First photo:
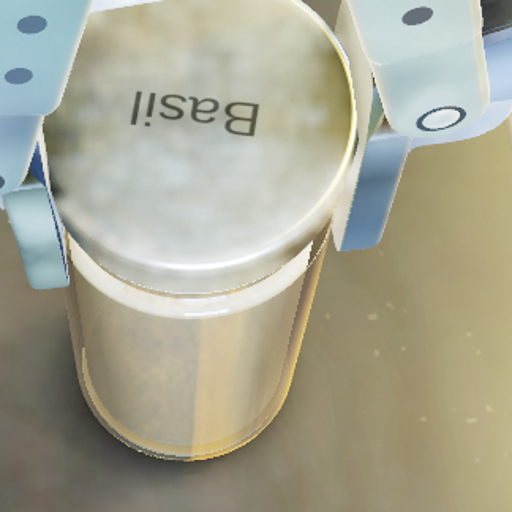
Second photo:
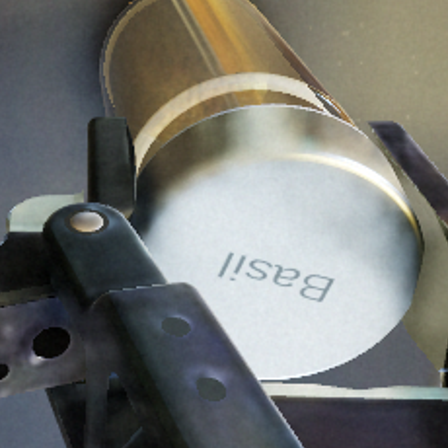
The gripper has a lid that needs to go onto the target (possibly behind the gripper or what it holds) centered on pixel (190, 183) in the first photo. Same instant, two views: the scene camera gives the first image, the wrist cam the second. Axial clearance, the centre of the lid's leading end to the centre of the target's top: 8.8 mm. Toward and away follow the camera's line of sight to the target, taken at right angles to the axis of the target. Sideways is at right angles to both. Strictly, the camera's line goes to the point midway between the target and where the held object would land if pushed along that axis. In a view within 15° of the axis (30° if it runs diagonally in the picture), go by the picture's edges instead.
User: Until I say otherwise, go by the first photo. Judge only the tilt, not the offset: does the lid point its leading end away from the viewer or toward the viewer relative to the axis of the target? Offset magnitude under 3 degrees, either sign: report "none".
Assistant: Away

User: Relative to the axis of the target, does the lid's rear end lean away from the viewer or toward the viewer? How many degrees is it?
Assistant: 10 degrees toward

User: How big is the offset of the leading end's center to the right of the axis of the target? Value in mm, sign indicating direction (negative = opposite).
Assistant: 0.2

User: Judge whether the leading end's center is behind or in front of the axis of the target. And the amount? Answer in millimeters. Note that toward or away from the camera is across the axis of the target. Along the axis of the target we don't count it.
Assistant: 0.4 mm behind
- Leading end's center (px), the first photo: [193, 151]
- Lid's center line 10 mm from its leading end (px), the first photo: [193, 124]
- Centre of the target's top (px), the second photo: [248, 197]
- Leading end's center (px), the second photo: [260, 219]
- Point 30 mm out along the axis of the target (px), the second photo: [291, 292]
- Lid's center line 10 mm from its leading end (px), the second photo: [271, 260]
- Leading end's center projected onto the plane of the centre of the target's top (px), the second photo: [249, 195]
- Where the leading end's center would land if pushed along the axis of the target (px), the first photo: [192, 181]

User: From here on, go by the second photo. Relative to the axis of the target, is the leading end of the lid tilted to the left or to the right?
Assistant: Right
